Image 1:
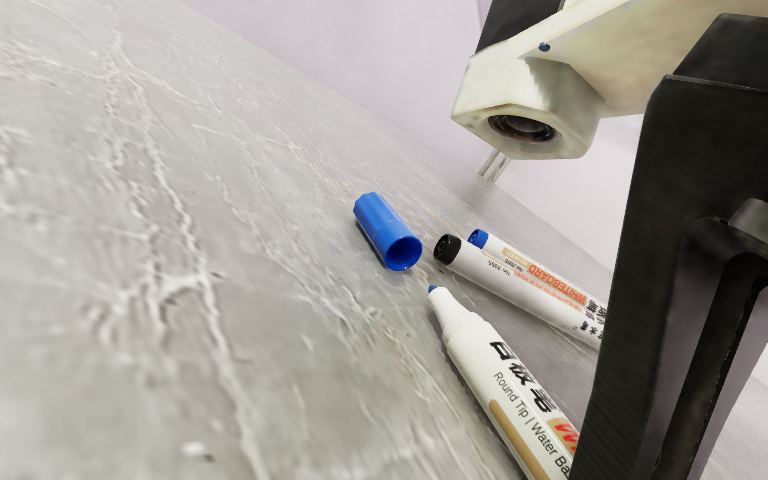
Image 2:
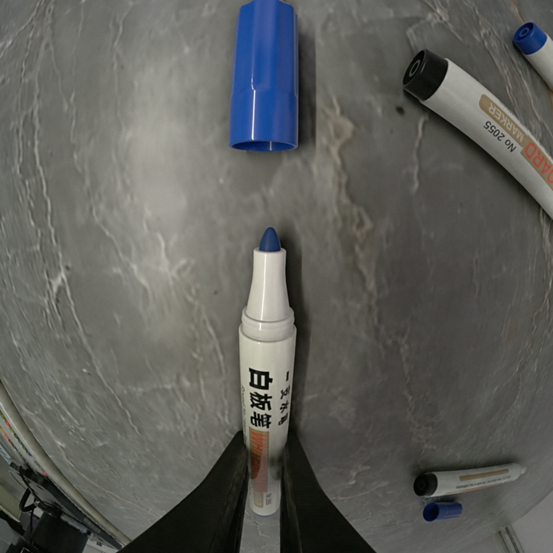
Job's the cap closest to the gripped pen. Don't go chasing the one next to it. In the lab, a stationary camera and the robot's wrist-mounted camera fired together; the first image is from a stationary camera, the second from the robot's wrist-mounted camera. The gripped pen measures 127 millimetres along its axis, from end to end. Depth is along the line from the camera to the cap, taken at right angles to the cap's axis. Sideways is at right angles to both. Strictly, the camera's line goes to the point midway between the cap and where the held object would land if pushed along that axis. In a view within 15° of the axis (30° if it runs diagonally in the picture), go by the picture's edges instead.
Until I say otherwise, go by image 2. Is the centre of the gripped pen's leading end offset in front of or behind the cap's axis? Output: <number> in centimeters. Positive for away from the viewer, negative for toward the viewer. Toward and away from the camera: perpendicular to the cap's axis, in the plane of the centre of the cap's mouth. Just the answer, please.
-0.01
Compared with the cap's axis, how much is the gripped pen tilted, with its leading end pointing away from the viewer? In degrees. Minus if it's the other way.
0
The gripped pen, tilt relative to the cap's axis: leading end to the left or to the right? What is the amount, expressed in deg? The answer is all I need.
1° right
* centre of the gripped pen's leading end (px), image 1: (430, 285)
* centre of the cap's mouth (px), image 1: (403, 254)
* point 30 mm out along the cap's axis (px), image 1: (446, 312)
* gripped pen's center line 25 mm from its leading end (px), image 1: (472, 343)
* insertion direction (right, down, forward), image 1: [-0.37, -0.52, 0.77]
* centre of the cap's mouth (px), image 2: (263, 146)
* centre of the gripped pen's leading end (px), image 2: (270, 227)
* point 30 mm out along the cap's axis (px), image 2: (261, 285)
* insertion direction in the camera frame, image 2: [0.02, -0.95, -0.31]
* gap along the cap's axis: 1.69 cm
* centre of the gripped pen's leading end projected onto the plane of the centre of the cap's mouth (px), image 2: (271, 146)
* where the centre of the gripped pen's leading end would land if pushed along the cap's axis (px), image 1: (407, 255)
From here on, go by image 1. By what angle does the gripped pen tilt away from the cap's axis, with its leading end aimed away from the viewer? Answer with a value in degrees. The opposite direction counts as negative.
1
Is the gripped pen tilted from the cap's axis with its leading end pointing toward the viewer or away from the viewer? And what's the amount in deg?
1° away
